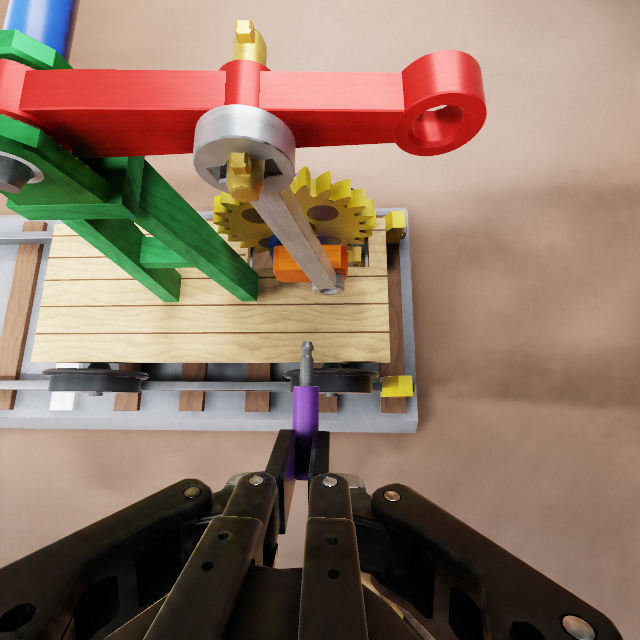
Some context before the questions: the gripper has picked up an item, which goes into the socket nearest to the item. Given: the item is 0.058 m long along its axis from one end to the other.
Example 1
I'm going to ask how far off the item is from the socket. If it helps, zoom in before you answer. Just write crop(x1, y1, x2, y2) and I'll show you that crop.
crop(220, 270, 370, 420)
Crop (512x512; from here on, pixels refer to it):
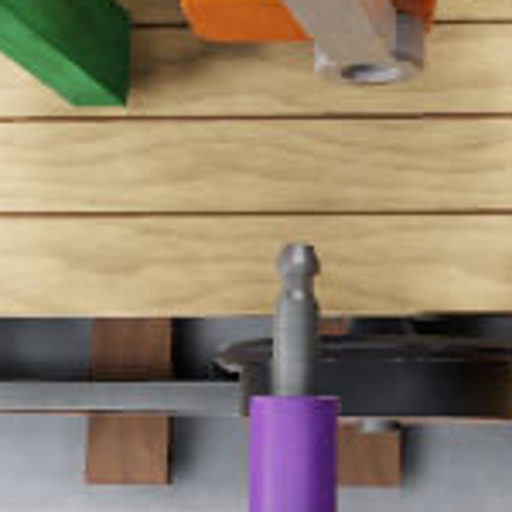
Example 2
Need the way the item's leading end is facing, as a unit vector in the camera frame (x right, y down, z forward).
[0.01, -0.98, 0.19]
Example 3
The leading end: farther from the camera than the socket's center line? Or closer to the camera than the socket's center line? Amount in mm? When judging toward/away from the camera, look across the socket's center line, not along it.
Farther, 1.9 mm
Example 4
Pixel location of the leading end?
(298, 245)
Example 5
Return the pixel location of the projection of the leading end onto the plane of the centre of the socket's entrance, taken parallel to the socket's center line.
(299, 75)
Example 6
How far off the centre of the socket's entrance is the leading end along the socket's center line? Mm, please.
23.3 mm
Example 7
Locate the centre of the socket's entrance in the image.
(369, 72)
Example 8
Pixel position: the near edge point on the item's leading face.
(297, 242)
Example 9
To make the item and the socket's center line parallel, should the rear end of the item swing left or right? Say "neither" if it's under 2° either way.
neither
